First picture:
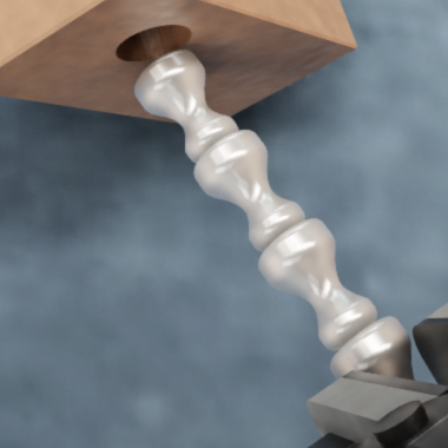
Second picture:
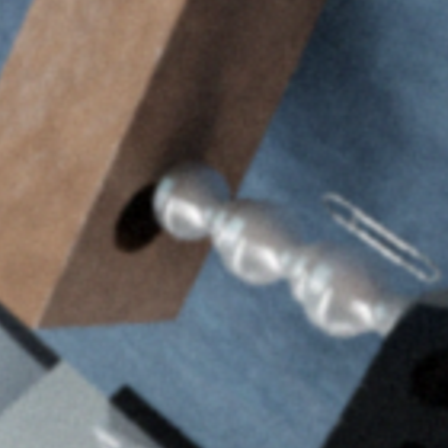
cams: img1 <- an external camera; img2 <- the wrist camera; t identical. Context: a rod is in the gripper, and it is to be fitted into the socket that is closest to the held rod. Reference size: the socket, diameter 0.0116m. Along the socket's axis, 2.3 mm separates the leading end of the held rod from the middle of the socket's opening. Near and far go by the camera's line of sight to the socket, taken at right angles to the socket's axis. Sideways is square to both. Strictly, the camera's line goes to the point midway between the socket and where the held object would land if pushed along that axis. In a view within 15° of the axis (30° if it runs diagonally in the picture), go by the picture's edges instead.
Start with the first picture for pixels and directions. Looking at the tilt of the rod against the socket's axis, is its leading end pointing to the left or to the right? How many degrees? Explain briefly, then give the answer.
Leading end at [162, 71]
50 mm back along its center line: [367, 352]
If it were straight, that would be at [262, 411]
The difference has a component of 116.3 px to the right
At about 7.62 px/mm, that's 116.3 / 7.62 = 15.3 mm
Its tail end leans asin(15.3 / 50) = 18° that way, so its leading end points to the left
Answer: 18 degrees left
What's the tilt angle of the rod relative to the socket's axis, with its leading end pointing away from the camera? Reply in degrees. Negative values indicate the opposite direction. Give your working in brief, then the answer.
If it were straight, the rod would be seen about 69° from end-on
It's seen about 65° from end-on
Its tail end leans 69 - 65 = 4° nearer to the camera, so its leading end points further from the camera
Answer: 4
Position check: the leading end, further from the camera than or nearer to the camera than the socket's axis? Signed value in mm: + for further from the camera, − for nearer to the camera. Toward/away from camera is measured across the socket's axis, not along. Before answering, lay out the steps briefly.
The first picture: leading end at [162, 71], socket at [153, 43]
The second picture: leading end at [182, 195], socket at [144, 217]
Let g be the gap along the axis, d the offset away from the first picture's camera, and s the offset to the right in the first picture
s ≈ 0.0 mm
In the first picture it looks 4.4 mm out along the axis: 0.92 g + 0.39 d = 4.4
In the second picture it looks -5.7 mm across the axis (down is positive): -0.96 d - 0.28 s = -5.7
Solving: g = 2.3 mm, d = 5.9 mm
Answer: 5.9
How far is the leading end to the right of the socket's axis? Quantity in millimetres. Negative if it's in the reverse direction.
0.0
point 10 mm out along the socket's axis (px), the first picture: [172, 105]
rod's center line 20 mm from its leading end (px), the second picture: [272, 246]
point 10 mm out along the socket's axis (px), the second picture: [196, 252]
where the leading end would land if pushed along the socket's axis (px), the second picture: [171, 188]
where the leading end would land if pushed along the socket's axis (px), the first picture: [158, 58]
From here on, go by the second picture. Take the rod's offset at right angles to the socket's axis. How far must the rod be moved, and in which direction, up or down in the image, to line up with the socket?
5.6 mm down
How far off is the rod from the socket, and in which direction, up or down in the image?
5.6 mm up
